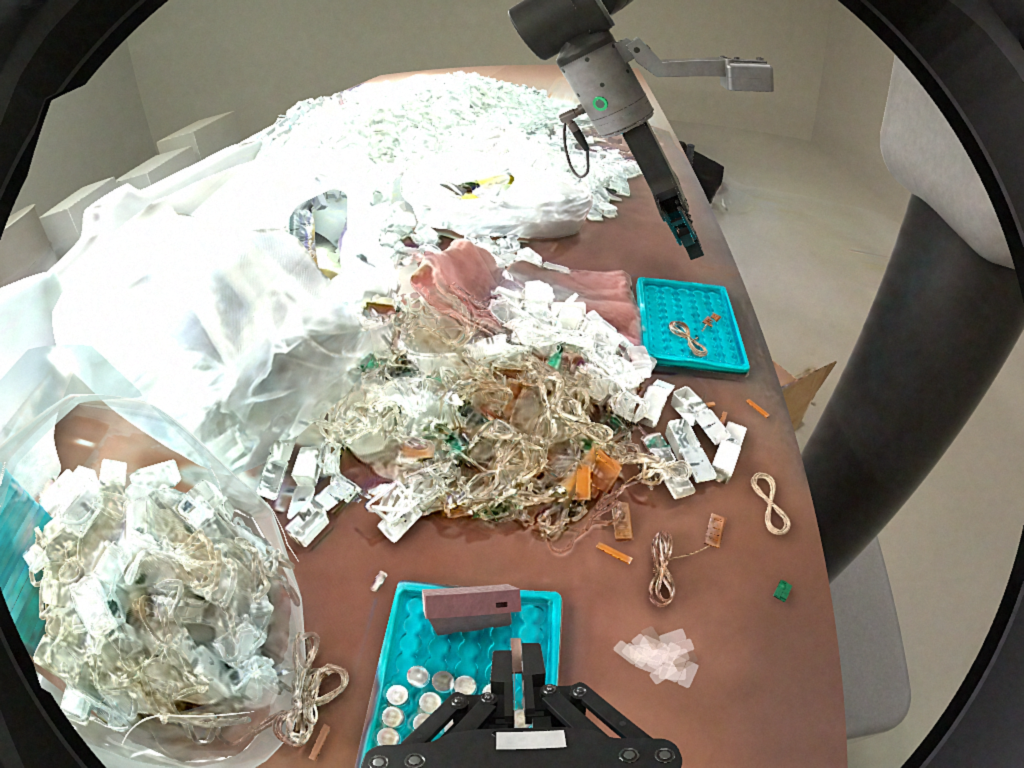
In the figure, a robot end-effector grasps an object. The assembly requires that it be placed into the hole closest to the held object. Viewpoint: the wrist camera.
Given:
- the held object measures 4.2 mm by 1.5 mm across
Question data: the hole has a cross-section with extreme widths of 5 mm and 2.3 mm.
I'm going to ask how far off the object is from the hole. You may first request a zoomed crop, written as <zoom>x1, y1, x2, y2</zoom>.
<zoom>460, 570, 580, 690</zoom>
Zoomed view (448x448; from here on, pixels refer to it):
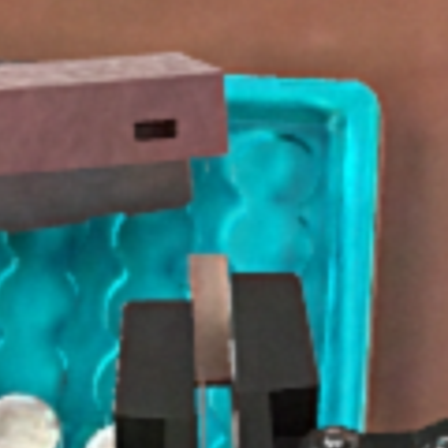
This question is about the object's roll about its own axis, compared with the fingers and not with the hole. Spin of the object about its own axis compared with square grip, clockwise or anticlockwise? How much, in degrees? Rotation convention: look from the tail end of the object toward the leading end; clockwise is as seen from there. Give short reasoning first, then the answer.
Across its leading end, its midline runs from x=189, y=258 to x=226, y=258
Square in the fingers, that would run from x=189, y=259 to x=226, y=258
So it's rolled about 1° clockwise
Answer: 1° clockwise
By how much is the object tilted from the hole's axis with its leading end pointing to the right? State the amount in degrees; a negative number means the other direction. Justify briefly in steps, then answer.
Leading end at x=208, y=258
20 mm back along its center line: x=212, y=373
If it were straight, that would be at x=250, y=294
The difference has a component of 32.4 px to the left
At about 9.59 px/mm, that's 32.4 / 9.59 = 3.4 mm
Its tail end leans asin(3.4 / 20) = 10° that way, so its leading end points to the right
Answer: 10
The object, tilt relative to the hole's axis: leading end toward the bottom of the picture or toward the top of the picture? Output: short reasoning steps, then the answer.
Leading end at x=208, y=258
20 mm back along its center line: x=212, y=373
If it were straight, that would be at x=250, y=294
The difference has a component of 83.0 px toward the bottom of the picture
At about 9.09 px/mm, that's 83.0 / 9.09 = 9.1 mm
Its tail end leans asin(9.1 / 20) = 27° that way, so its leading end points toward the top of the picture
Answer: Up
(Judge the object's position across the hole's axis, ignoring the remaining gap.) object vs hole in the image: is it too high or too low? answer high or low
low
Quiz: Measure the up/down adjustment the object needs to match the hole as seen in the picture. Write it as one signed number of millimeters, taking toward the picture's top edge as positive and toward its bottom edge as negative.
+14.6 mm
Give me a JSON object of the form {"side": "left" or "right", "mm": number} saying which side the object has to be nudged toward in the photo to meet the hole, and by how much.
{"side": "left", "mm": 5.1}
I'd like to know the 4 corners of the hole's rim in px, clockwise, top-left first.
x=133, y=122, x=176, y=118, x=177, y=137, x=134, y=141
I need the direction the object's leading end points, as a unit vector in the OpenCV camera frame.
[-0.02, -0.16, 0.99]
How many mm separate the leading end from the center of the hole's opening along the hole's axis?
Can't tell exactly from nearly end-on: roughly 0 to 11 mm. A look from the side would settle it.
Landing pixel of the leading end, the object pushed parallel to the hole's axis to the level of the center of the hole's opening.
x=199, y=251
